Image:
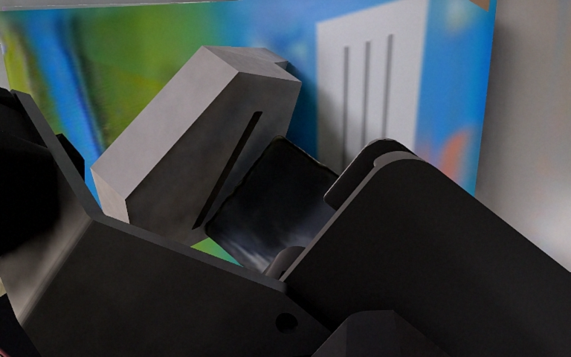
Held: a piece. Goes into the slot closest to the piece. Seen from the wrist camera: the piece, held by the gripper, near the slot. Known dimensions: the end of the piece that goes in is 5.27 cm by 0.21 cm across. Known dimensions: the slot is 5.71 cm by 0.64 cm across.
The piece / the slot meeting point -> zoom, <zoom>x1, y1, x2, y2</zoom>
<zoom>100, 30, 350, 280</zoom>
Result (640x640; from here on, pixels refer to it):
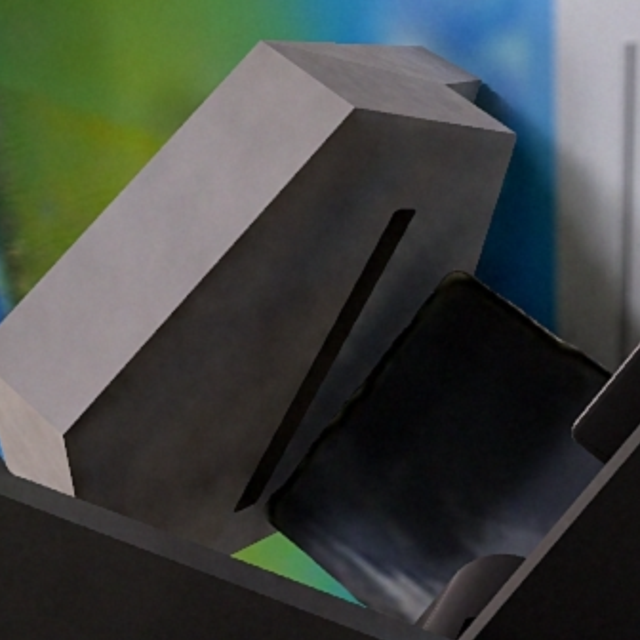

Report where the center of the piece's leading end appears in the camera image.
(348, 392)

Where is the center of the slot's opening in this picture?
(319, 369)

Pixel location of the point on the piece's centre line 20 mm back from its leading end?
(452, 468)

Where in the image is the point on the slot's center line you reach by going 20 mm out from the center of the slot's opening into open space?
(418, 450)

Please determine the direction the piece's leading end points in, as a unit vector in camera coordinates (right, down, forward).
[-0.79, -0.60, -0.12]

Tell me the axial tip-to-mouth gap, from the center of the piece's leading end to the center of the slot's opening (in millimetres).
4.4

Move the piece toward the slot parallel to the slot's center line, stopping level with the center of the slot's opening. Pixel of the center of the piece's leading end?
(327, 375)

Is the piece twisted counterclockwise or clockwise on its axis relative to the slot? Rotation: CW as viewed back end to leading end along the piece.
clockwise

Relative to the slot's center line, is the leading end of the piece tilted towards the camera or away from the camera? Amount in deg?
21° towards

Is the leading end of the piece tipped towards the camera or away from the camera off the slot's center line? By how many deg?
21° towards

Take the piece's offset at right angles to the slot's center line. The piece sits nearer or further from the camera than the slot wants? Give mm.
Further, 4.1 mm.

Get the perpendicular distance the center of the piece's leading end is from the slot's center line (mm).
4.1
